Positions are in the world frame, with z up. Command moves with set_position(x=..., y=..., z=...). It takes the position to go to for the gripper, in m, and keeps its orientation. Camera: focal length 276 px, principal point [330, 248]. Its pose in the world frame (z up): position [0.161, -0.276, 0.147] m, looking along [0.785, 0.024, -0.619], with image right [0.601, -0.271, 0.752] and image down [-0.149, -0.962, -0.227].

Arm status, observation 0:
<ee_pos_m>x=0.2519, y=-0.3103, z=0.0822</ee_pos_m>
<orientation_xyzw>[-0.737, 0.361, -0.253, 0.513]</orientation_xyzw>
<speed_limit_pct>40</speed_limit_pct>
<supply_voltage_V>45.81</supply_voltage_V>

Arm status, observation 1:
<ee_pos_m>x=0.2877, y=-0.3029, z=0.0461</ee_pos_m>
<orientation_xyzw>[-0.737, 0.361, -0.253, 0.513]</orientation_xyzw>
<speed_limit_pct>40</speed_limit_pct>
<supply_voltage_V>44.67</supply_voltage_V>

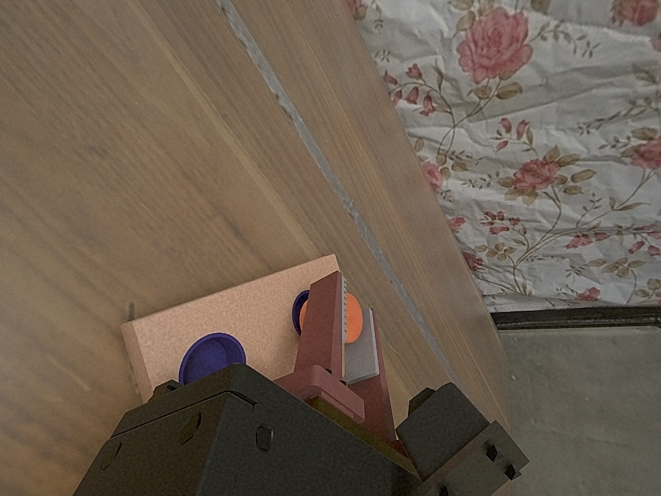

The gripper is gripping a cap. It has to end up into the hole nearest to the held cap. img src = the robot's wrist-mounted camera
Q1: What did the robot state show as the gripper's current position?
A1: x=0.2877, y=-0.3029, z=0.0461
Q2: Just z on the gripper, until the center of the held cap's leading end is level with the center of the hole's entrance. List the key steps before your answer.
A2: Now at x=0.2877, y=-0.3029, z=0.0461
Move by x=0.0000, y=0.0000, z=-0.0110
x: 0.2877 + 0.0000 = 0.2877
y: -0.3029 + 0.0000 = -0.3029
z: 0.0461 - 0.0110 = 0.0351
=> set_position(x=0.2877, y=-0.3029, z=0.0351)
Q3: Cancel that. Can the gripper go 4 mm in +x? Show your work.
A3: Now at x=0.2877, y=-0.3029, z=0.0461
Move by x=0.0040, y=0.0000, z=0.0000
x: 0.2877 + 0.0040 = 0.2917
y: -0.3029 + 0.0000 = -0.3029
z: 0.0461 + 0.0000 = 0.0461
=> set_position(x=0.2917, y=-0.3029, z=0.0461)
